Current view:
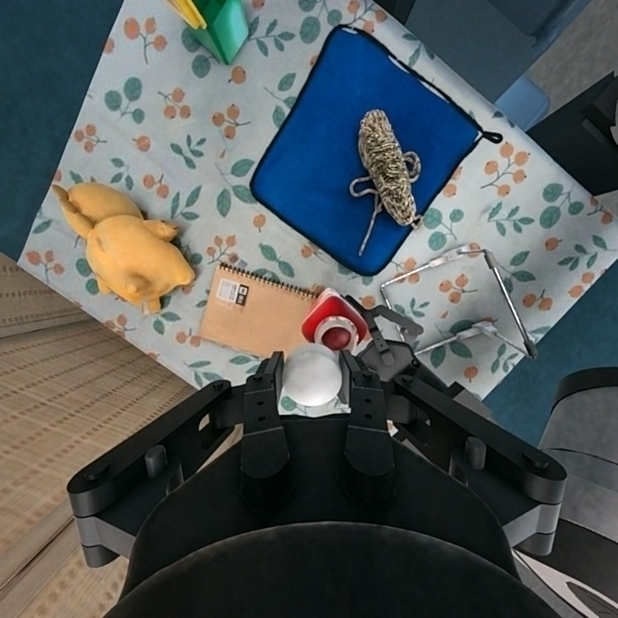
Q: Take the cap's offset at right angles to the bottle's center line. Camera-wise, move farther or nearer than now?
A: Nearer
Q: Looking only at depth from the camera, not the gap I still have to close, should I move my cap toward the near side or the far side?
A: Toward the near side.
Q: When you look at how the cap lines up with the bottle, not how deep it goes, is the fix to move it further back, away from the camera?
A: No
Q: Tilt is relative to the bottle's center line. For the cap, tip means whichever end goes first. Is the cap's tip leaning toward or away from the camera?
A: It's leaning toward the camera.
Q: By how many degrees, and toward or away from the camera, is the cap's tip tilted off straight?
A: 5 degrees, toward the camera.
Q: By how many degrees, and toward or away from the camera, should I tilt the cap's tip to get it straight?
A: 5 degrees, away from the camera.
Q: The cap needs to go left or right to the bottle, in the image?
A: Right
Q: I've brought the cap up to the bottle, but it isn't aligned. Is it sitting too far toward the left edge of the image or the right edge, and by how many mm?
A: The left edge, 21.5 mm
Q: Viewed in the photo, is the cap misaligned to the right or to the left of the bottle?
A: Left
